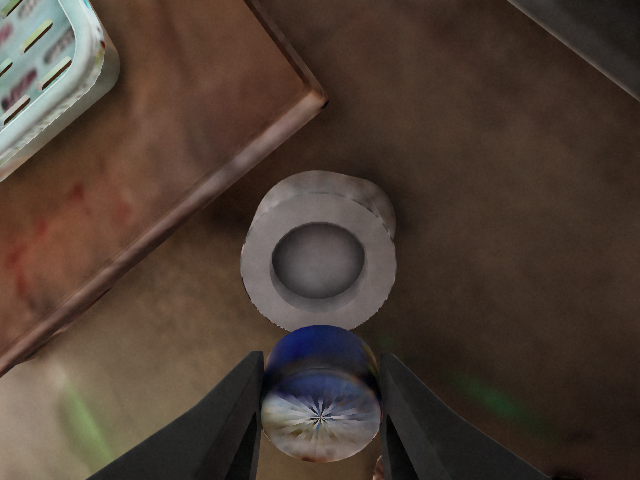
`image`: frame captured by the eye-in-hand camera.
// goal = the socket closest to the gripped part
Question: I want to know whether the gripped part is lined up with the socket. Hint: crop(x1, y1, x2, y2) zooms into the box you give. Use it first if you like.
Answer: crop(160, 140, 440, 420)
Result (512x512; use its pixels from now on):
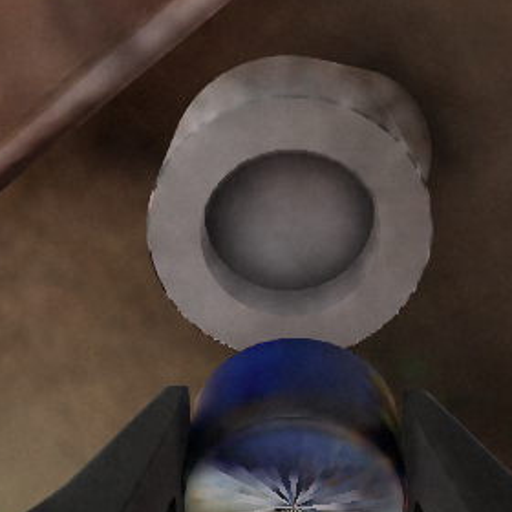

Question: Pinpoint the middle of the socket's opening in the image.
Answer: (290, 235)

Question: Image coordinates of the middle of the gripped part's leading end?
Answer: (294, 426)

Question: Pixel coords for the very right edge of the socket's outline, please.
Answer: (381, 231)

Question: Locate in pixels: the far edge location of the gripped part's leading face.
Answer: (298, 508)

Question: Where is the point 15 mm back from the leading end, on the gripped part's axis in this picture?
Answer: (294, 501)

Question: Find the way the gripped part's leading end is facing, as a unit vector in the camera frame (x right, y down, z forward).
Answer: [0.00, -0.36, 0.93]

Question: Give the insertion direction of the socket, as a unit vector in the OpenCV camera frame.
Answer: [-0.02, -0.34, 0.94]

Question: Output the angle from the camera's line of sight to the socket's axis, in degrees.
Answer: 23°

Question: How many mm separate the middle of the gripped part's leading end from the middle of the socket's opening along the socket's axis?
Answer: 29.3 mm

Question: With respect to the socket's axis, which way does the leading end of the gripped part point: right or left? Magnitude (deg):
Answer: right, 2°

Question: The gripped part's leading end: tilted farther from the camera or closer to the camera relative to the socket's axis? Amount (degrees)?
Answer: closer, 1°

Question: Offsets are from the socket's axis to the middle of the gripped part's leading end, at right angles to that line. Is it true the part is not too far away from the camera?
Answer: No
